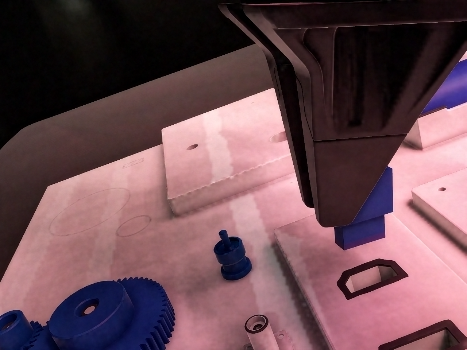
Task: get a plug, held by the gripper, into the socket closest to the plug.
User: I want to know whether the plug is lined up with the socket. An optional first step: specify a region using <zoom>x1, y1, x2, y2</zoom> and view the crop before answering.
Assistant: <zoom>310, 210, 420, 320</zoom>
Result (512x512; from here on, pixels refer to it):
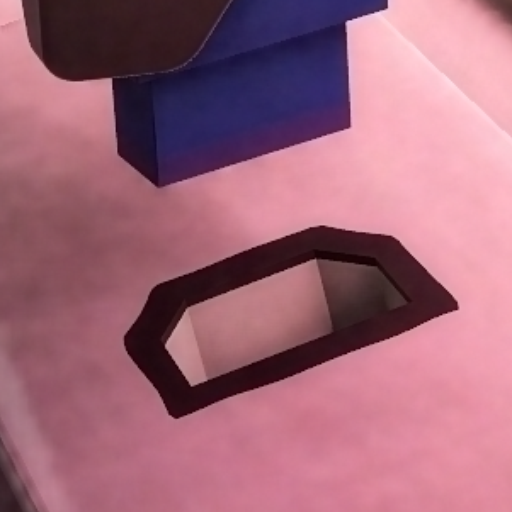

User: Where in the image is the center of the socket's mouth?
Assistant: [275, 308]

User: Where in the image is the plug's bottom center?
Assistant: [226, 135]

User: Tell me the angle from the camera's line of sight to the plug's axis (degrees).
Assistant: 60

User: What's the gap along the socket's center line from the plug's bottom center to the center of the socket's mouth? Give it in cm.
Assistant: 1.60 cm

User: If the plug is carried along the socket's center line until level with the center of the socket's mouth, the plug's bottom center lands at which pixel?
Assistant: [268, 296]

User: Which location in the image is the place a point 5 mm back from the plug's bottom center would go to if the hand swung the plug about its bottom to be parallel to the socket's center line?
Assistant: [213, 82]

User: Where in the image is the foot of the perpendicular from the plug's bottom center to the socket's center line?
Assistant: [233, 146]

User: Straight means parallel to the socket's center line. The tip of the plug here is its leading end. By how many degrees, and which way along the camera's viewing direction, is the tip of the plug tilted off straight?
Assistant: 5° toward the camera

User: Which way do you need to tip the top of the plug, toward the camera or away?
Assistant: toward

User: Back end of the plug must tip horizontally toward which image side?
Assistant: Left

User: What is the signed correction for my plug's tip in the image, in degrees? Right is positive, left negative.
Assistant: 10°

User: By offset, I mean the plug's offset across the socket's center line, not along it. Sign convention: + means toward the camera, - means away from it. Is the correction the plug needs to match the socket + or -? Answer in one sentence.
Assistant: The correction is +.
